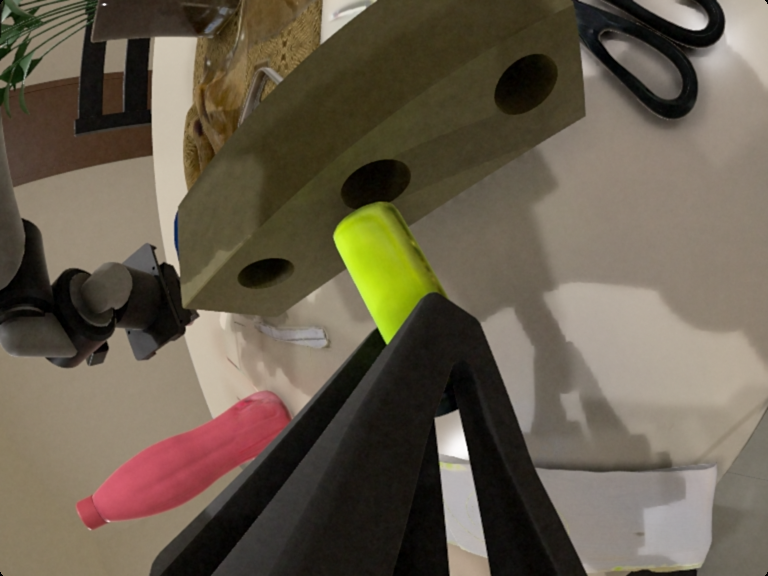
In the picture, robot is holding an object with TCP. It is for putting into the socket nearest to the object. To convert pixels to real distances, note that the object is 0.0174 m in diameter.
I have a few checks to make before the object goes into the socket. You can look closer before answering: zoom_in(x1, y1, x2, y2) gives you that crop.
zoom_in(190, 60, 600, 470)
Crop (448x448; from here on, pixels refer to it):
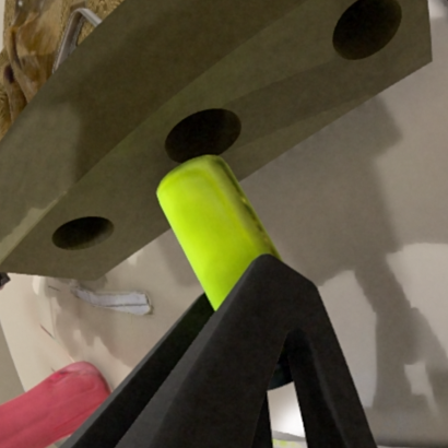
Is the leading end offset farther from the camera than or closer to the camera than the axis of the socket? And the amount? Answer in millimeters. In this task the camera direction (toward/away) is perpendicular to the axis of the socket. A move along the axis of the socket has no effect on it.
farther, 2.2 mm
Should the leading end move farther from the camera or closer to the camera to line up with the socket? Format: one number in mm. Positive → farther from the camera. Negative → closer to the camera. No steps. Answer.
-2.2
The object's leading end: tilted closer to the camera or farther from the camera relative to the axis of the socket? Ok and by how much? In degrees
closer, 10°
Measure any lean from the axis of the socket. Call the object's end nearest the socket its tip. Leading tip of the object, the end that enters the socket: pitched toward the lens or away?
Toward the lens
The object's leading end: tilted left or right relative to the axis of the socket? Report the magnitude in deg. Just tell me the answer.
left, 6°
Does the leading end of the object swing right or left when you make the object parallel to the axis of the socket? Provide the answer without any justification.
right
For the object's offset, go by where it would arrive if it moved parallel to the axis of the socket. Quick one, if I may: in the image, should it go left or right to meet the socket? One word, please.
right
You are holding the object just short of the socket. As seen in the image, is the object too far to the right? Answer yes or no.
No
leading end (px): [189, 175]
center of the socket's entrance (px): [203, 138]
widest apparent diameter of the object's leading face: 75 px
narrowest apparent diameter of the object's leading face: 29 px
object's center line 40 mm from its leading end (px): [276, 337]
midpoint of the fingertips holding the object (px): [255, 288]
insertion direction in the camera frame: [-0.34, -0.87, 0.35]
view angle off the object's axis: 67°
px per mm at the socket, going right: 4.4
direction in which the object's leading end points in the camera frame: [-0.46, -0.87, 0.19]
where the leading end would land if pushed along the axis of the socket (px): [180, 154]
